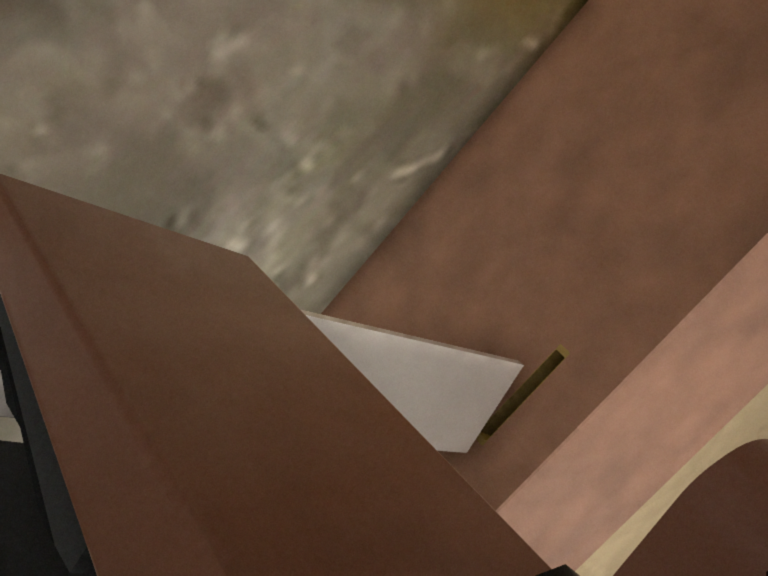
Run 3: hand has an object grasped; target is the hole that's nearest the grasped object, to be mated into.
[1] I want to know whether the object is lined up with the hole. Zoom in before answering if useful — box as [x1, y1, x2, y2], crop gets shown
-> [370, 270, 660, 560]
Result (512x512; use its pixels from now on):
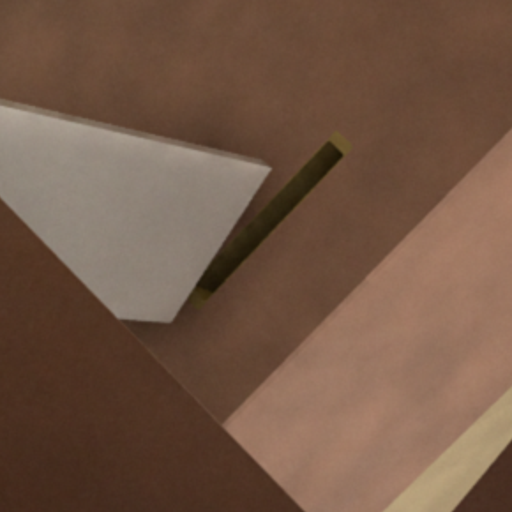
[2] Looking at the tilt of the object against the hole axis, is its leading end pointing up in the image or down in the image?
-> Up
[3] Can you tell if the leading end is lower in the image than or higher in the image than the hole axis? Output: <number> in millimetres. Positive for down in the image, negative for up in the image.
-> +4
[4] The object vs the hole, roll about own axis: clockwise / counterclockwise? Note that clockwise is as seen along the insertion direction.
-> Counterclockwise
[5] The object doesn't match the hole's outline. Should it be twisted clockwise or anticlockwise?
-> clockwise
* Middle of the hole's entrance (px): [266, 221]
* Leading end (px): [217, 243]
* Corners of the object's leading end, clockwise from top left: [264, 161], [274, 169], [172, 322], [163, 313]
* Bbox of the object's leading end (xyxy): [163, 161, 274, 322]
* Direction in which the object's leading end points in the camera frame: [0.65, 0.21, 0.73]
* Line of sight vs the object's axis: 34 deg
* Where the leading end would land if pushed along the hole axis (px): [256, 261]
